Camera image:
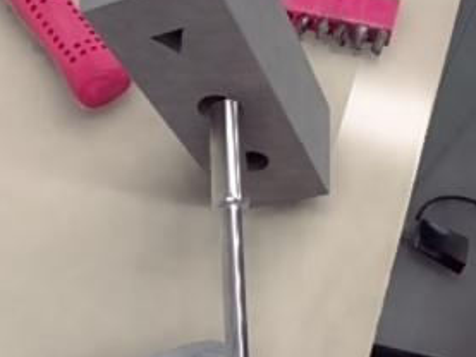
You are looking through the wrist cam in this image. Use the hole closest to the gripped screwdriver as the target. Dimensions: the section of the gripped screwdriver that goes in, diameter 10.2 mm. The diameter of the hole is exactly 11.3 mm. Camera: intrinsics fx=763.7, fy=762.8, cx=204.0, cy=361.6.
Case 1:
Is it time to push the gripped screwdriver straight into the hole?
No. Swing the gripped screwdriver's tail end 5° to the left, pivoting on its leading end. Move the gripped screwdriver 3.0 mm to the left and 2.0 mm further from the camera. Then guide it straight in.
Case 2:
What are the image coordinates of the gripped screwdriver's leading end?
[226, 110]
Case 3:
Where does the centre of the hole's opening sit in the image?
[216, 107]
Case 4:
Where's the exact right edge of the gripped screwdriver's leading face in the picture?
[243, 109]
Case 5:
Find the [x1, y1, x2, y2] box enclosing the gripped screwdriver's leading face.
[209, 98, 243, 120]
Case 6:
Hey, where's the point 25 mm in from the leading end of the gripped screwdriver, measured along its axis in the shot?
[229, 184]
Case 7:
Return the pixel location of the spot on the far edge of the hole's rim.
[215, 119]
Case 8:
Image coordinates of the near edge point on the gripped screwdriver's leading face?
[227, 98]
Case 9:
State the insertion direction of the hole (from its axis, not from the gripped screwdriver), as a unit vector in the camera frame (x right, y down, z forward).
[0.05, -0.94, 0.32]
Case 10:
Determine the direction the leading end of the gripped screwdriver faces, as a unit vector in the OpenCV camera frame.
[-0.03, -0.94, 0.33]
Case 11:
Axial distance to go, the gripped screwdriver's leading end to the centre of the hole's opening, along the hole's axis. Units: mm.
2.2 mm
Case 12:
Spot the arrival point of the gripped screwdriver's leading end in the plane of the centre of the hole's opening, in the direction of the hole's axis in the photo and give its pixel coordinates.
[226, 103]
